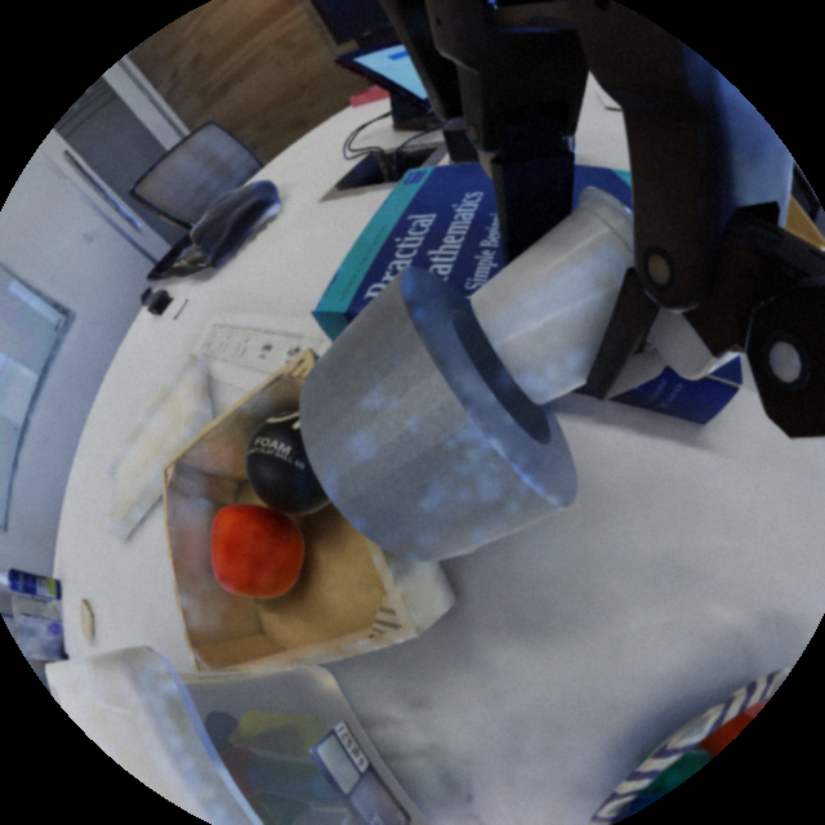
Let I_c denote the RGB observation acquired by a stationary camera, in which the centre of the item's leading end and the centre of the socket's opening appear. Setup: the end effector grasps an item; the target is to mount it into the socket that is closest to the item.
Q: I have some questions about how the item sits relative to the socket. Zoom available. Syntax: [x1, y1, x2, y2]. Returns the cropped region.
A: [380, 200, 730, 550]
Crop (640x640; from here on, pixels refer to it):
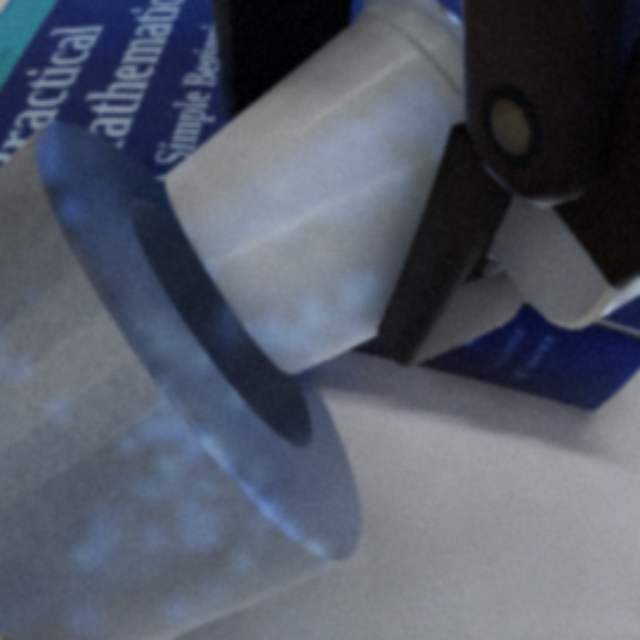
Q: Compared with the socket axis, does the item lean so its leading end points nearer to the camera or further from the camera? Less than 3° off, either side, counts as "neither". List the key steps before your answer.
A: If it were straight, the item would be seen about 81° from end-on
It's seen about 81° from end-on
Its tail end leans 81 - 81 = 0°
=> neither
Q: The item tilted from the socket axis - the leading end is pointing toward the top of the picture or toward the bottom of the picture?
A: up
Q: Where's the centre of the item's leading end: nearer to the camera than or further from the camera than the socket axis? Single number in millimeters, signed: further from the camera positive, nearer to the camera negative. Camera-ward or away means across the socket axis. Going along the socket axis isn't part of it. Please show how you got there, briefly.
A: Leading end at (232, 273), socket at (230, 316)
Gap along the axis ≈ 3.9 mm
Pushed straight in, it lands at (213, 287)
Its miss has a component of 3.4 px further from the camera
Scale that way ≈ 1.28 px/mm
Offset = 3.4 / 1.28 = 2.7 mm
=> +2.7
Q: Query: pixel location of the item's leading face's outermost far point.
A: (246, 266)
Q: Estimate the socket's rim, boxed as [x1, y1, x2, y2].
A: [130, 199, 312, 447]
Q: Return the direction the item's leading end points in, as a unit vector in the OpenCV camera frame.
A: [-0.73, 0.47, 0.50]
